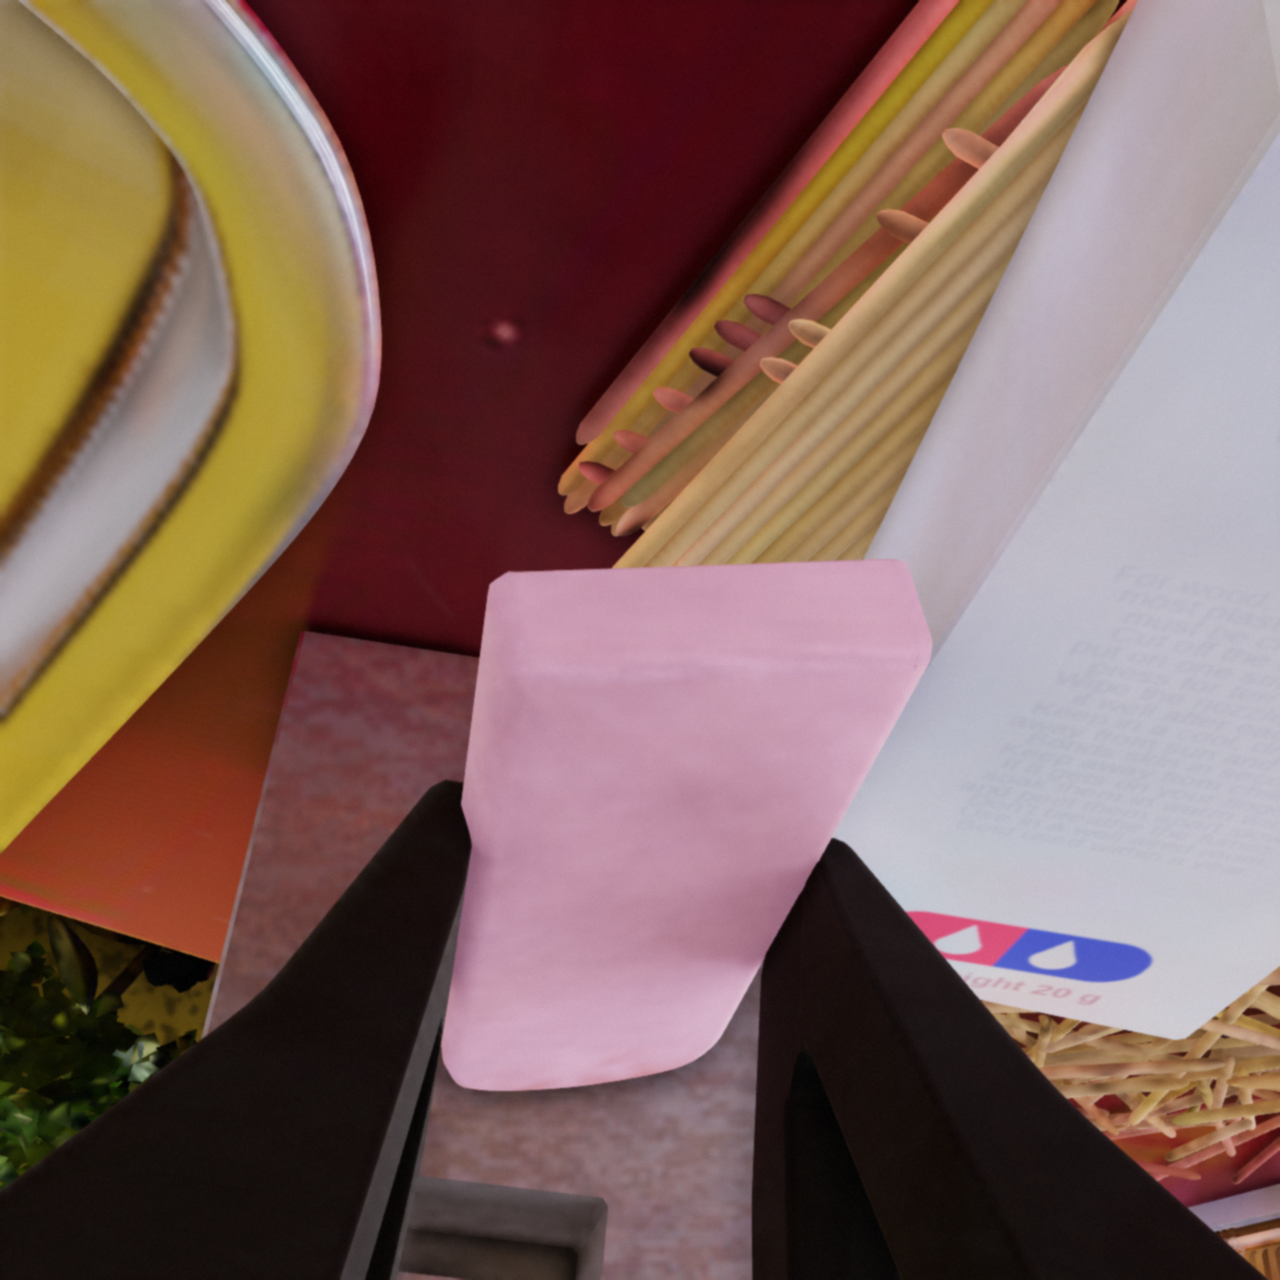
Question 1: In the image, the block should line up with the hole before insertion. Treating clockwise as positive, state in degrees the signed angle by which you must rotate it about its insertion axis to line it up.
+14°
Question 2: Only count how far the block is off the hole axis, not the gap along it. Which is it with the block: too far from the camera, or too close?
Too far from the camera, 14.1 mm.
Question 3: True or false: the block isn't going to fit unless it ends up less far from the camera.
True
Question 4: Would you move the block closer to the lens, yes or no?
Yes
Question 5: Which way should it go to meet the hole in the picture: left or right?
Left
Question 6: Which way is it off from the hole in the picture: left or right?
Right
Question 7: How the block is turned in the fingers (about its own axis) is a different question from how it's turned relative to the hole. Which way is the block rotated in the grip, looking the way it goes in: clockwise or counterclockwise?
counterclockwise
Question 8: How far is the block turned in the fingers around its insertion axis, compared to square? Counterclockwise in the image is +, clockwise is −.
14°
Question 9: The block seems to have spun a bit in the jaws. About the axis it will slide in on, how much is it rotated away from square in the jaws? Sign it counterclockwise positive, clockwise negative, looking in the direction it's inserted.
14°
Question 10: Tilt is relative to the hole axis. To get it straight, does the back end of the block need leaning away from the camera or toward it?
Toward the camera
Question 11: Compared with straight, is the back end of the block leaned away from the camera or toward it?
Away from the camera
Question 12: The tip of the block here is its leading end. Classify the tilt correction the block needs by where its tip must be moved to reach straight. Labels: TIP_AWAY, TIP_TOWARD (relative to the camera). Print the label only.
TIP_AWAY
